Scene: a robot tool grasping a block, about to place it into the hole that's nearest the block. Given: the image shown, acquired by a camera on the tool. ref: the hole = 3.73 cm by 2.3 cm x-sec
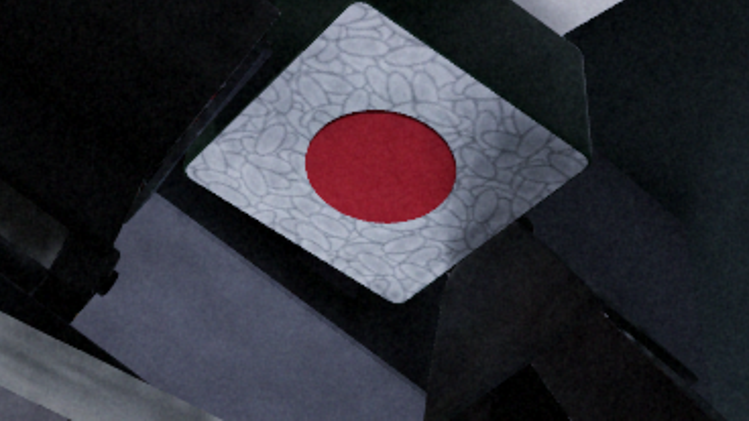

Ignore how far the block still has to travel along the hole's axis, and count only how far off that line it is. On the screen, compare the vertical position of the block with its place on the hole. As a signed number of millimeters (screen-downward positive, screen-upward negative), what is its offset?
+5 mm

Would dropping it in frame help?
No

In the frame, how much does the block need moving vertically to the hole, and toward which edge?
5 mm, toward the top edge

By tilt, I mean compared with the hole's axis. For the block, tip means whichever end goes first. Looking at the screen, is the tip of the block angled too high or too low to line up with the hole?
Too low

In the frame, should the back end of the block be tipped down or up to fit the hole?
down

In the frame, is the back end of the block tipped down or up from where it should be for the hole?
up

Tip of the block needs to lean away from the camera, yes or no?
No

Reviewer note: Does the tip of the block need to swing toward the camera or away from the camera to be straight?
The tip needs to swing 3.2° toward the camera.

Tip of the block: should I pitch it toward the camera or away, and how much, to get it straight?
Toward, 3.2°

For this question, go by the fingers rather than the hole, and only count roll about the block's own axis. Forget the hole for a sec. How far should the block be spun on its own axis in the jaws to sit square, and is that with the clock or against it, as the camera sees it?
10.0 degrees with the clock

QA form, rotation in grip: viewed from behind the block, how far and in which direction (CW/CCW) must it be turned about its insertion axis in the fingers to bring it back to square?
10.0° CW

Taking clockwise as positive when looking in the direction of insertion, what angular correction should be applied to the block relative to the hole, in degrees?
3.7°

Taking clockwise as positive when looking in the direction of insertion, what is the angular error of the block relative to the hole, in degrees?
-3.7°

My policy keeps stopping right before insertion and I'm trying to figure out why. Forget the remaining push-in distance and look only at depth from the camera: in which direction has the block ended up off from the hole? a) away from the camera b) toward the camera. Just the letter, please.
b
